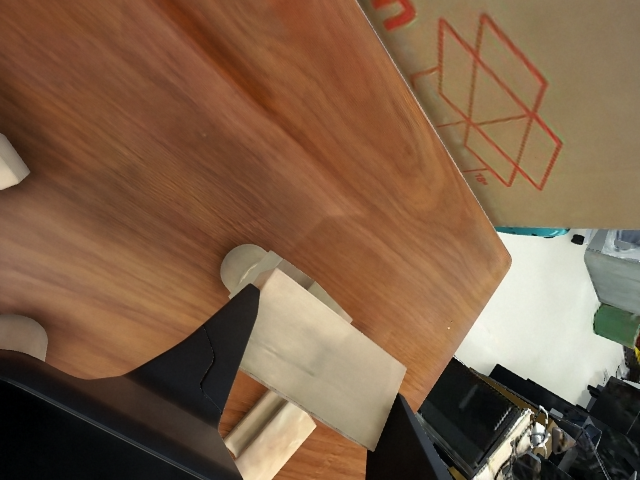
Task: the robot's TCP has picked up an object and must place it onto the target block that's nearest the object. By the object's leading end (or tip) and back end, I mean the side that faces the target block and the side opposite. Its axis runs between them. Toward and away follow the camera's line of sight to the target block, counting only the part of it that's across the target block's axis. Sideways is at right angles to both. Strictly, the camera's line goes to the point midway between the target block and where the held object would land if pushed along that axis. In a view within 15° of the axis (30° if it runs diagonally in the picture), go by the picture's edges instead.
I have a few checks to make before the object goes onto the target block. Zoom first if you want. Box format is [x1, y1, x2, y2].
[150, 150, 480, 480]
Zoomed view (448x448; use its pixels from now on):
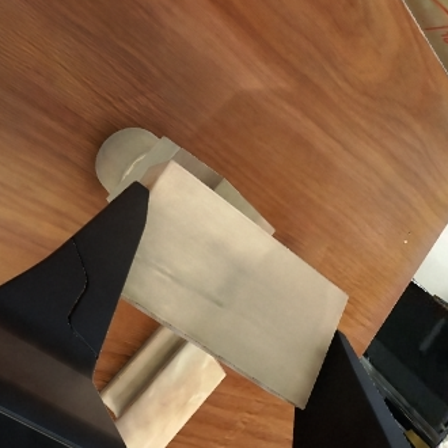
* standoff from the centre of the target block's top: 15.5 mm

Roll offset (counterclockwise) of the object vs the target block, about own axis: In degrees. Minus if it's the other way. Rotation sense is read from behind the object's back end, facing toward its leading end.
+1
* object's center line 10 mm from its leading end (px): (230, 286)

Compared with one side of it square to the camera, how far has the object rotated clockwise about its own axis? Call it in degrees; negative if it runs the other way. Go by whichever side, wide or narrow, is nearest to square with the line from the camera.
+19
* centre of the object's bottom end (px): (211, 281)
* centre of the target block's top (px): (219, 244)
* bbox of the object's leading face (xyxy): [78, 165, 315, 393]

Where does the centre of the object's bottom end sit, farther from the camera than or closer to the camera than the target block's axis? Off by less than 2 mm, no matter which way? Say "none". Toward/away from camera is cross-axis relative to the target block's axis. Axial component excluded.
closer
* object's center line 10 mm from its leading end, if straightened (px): (232, 304)

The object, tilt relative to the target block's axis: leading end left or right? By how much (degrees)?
left, 16°
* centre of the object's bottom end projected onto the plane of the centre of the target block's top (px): (184, 252)
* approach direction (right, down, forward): [-0.52, -0.27, 0.81]

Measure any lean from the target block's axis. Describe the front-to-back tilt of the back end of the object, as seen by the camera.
Leaning toward the camera

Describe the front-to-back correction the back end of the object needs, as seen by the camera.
Leaning away from the camera
